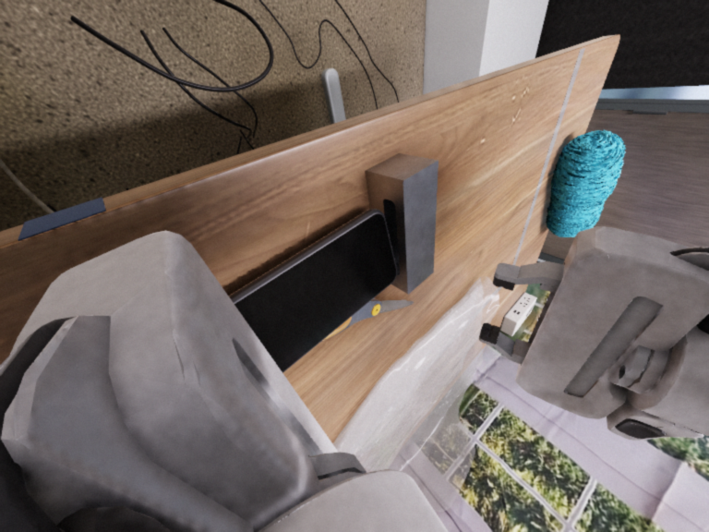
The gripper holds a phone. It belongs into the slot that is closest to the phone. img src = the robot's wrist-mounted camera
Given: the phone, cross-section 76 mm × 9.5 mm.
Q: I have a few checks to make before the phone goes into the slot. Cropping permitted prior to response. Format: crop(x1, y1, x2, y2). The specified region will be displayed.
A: crop(230, 110, 450, 330)
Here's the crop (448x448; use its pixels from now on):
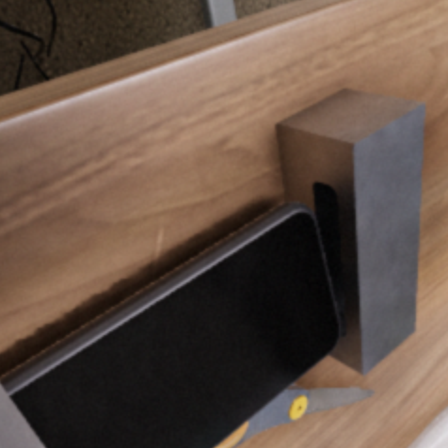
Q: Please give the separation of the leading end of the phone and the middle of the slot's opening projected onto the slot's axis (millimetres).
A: 1.9 mm
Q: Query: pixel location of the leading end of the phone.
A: x=324, y=271
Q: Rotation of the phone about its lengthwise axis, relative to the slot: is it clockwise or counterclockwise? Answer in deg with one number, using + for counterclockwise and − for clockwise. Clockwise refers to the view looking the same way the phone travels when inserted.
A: +9
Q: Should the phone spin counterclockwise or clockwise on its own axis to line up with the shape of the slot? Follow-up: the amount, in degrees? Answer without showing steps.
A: Clockwise, 9°
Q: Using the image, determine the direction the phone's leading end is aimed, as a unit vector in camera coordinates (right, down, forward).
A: [0.74, -0.53, 0.42]
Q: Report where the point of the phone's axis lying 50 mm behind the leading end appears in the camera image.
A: x=238, y=334
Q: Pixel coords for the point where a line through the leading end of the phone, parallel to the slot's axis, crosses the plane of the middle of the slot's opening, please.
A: x=327, y=269
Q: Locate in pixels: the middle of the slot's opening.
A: x=330, y=266
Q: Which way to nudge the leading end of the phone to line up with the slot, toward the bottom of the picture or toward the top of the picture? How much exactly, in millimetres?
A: Up, 0.1 mm
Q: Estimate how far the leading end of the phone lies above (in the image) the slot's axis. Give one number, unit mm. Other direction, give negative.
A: -0.1
